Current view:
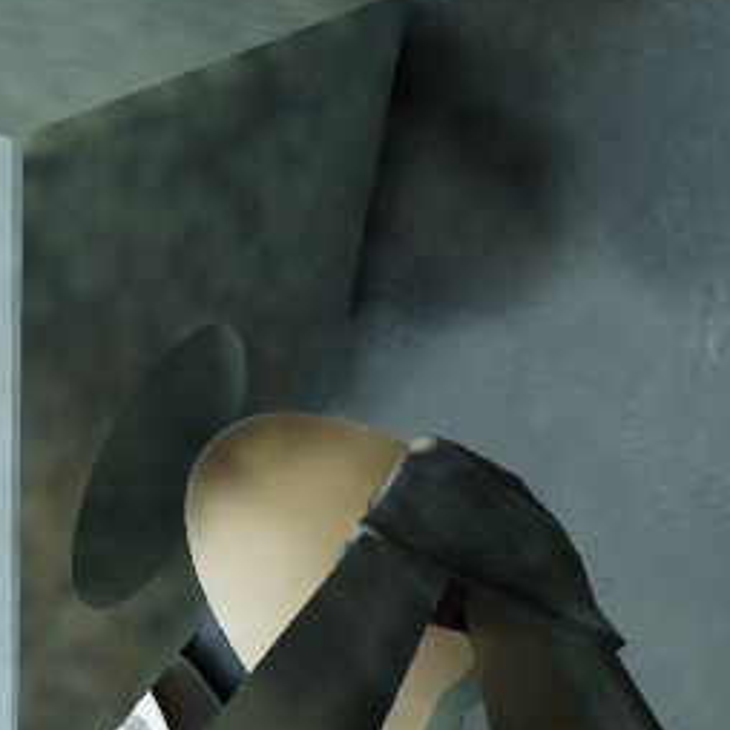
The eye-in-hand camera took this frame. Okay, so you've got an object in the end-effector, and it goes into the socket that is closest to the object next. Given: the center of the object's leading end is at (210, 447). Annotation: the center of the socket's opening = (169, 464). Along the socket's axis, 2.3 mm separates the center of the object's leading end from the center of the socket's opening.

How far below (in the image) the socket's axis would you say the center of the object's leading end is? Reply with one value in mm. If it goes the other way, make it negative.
-4.5
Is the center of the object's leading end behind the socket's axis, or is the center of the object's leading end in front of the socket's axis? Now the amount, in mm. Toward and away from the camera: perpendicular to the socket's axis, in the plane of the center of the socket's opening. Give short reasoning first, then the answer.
Leading end at (210, 447), socket at (169, 464)
Gap along the axis ≈ 2.3 mm
Pushed straight in, it lands at (196, 441)
Its miss has a component of 14.7 px away from the viewer
Scale that way ≈ 2.61 px/mm
Offset = 14.7 / 2.61 = 5.6 mm
Answer: 5.6 mm behind
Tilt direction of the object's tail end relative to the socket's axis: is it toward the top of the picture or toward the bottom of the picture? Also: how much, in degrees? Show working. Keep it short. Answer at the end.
Leading end at (210, 447)
30 mm back along its center line: (369, 581)
If it were straight, that would be at (396, 530)
The difference has a component of 57.9 px toward the bottom of the picture
At about 7.5 px/mm, that's 57.9 / 7.5 = 7.7 mm
Its tail end leans asin(7.7 / 30) = 15° that way, so its leading end points toward the top of the picture
Answer: 15° down
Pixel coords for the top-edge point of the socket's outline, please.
(234, 329)
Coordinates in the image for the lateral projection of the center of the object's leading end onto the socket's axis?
(183, 471)
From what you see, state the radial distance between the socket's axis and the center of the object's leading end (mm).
7.2
